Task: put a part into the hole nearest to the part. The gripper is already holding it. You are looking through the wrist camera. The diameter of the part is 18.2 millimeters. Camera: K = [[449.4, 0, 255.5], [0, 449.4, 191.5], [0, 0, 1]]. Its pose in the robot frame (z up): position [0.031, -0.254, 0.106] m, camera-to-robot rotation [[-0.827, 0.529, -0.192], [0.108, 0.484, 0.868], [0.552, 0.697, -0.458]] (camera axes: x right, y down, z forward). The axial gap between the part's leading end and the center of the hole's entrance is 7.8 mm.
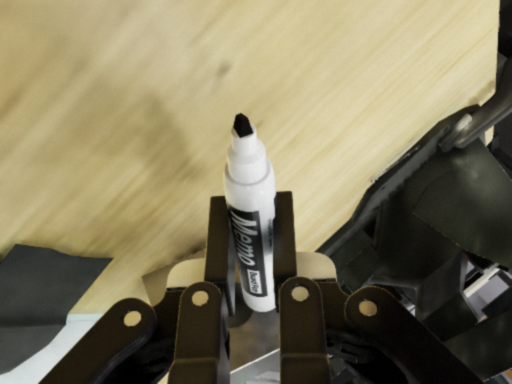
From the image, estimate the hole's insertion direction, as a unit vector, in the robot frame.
[0.07, 1.00, 0.00]
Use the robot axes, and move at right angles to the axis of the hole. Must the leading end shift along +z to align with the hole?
no
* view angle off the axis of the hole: 18.4 degrees
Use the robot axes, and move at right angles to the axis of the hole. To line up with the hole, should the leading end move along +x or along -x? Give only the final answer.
+x
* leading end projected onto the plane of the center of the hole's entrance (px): (263, 299)
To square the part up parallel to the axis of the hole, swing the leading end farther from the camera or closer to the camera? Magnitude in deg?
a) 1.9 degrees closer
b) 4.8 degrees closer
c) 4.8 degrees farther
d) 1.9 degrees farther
c
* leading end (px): (262, 293)
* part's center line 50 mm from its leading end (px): (256, 239)
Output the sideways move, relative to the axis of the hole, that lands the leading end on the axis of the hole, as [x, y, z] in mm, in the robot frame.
[14.3, -1.1, -6.7]
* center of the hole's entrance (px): (230, 304)
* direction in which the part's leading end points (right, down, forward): [0.06, 0.59, 0.80]
